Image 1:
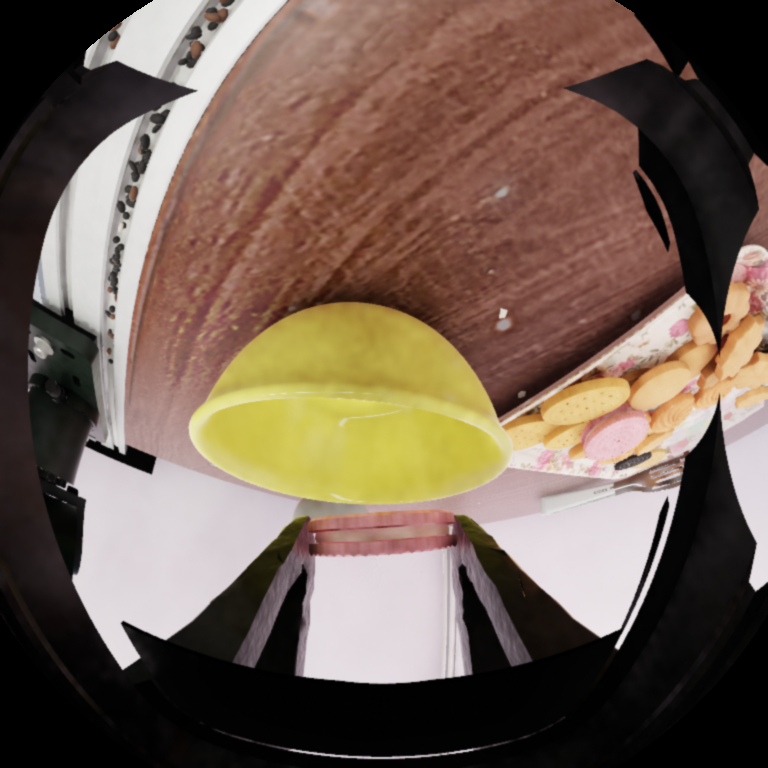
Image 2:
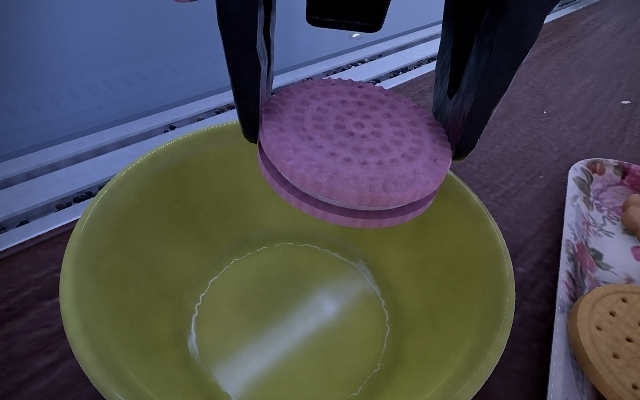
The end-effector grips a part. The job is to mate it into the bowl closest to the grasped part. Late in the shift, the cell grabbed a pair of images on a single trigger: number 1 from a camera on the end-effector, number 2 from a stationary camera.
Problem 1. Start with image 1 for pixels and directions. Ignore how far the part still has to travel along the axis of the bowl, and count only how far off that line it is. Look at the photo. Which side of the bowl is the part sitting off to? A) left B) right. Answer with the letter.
B
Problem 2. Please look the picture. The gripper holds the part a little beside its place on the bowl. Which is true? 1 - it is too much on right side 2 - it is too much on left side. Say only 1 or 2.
1
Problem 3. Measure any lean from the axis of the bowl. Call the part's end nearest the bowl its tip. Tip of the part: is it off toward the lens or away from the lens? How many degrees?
Toward the lens, 2.6°
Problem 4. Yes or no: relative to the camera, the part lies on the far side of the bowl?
No
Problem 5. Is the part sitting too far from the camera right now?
No
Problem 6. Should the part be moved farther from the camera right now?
Yes
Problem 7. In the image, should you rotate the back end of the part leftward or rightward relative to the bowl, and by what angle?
Leftward, 5.2°
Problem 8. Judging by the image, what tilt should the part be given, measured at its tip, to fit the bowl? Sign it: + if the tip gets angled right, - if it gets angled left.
5.2°
